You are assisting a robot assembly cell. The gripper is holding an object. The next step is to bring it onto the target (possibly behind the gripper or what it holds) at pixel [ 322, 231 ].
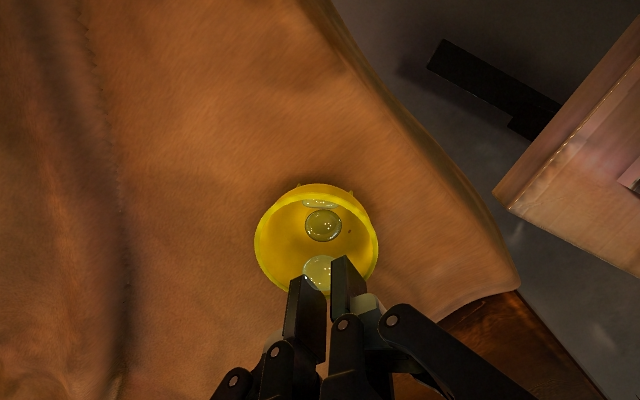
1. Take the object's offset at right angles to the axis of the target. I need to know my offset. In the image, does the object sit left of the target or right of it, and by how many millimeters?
Right of it, 3.7 mm
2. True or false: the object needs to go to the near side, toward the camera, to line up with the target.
True
